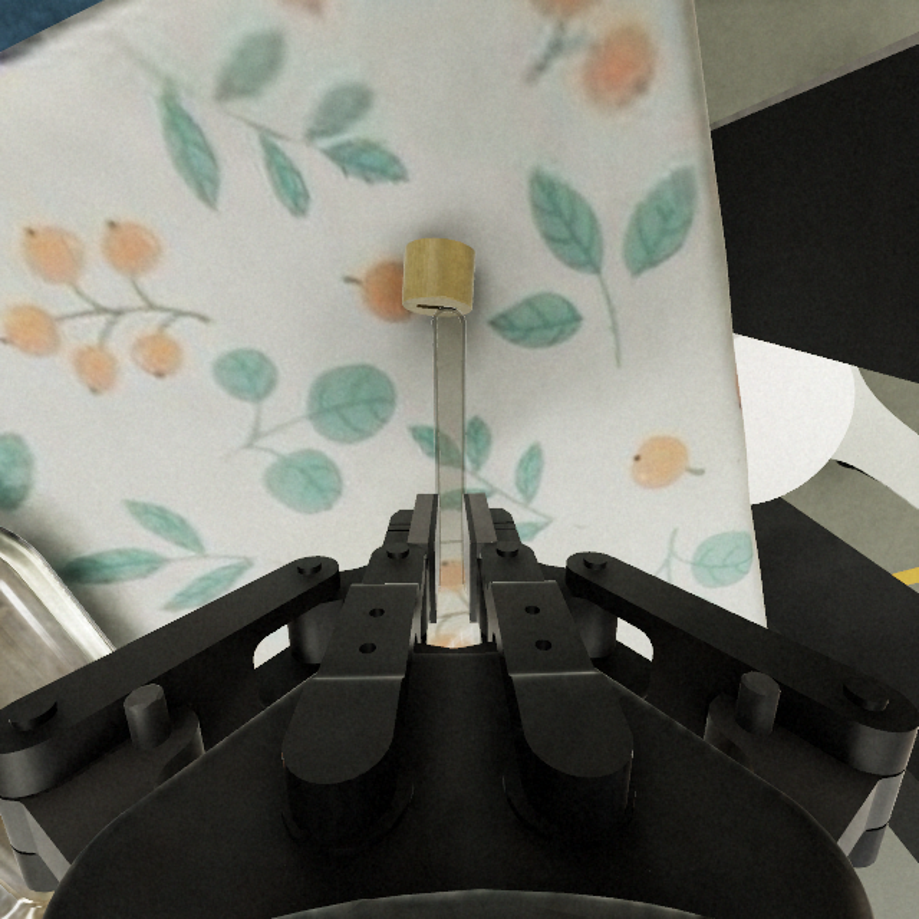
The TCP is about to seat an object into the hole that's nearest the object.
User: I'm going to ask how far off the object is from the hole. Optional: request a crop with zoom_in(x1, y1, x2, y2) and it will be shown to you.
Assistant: zoom_in(380, 250, 550, 420)
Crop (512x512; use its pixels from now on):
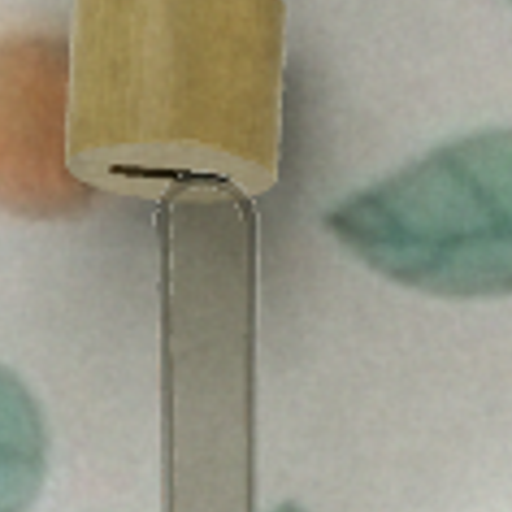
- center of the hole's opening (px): [171, 174]
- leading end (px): [206, 172]
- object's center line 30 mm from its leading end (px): [208, 464]
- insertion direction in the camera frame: [0.06, -1.00, -0.03]
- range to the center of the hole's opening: 16.9 cm
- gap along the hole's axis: 1 mm
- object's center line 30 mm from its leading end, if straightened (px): [189, 464]
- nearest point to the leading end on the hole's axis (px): [170, 181]
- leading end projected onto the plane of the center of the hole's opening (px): [206, 166]
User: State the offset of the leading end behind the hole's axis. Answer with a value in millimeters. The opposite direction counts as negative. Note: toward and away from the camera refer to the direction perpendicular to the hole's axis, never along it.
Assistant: -4
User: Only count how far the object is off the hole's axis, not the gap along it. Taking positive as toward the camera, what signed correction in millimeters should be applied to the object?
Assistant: -4 mm
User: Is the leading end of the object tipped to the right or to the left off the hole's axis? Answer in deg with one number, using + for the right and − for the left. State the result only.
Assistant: -4
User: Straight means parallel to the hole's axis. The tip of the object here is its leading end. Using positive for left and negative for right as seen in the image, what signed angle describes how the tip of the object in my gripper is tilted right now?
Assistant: 4°
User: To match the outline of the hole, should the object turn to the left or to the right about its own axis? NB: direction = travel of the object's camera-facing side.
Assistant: left
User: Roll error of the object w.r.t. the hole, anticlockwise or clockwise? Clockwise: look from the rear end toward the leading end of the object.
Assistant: clockwise
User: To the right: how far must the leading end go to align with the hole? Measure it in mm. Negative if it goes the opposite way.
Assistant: -4
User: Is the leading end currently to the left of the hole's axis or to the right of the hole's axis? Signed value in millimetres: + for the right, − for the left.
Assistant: +4
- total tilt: 4°
